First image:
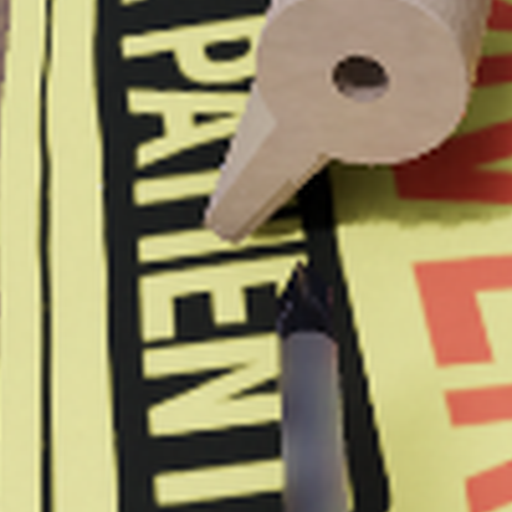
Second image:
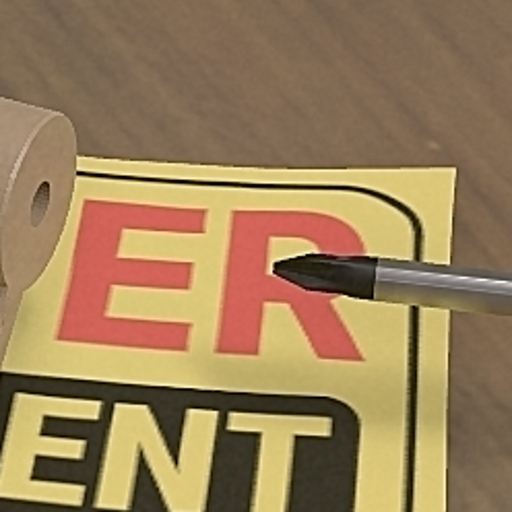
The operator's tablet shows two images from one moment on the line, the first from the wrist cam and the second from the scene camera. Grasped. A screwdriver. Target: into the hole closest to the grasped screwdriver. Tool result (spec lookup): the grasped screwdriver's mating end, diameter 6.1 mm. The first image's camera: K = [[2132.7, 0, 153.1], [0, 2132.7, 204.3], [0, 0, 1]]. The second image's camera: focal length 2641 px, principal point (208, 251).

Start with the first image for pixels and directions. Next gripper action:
Swing the screwdriver's back end 12 deg left and 4 deg away from the camera, pivoting on its leading end. Then slide it straight in.
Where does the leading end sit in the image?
(301, 265)
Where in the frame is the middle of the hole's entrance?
(360, 79)
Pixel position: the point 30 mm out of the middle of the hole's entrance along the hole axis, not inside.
(312, 238)
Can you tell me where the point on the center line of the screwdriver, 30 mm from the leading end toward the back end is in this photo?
(313, 464)
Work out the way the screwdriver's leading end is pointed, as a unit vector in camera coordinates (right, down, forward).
[0.02, -0.61, 0.79]
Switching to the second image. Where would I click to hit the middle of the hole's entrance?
(40, 204)
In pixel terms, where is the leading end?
(273, 267)
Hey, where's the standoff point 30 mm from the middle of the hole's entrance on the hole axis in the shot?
(241, 258)
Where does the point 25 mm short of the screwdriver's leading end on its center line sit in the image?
(457, 288)
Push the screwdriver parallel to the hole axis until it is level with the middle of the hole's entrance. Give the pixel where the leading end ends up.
(39, 204)
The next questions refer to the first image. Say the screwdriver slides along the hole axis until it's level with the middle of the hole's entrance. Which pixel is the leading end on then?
(358, 77)
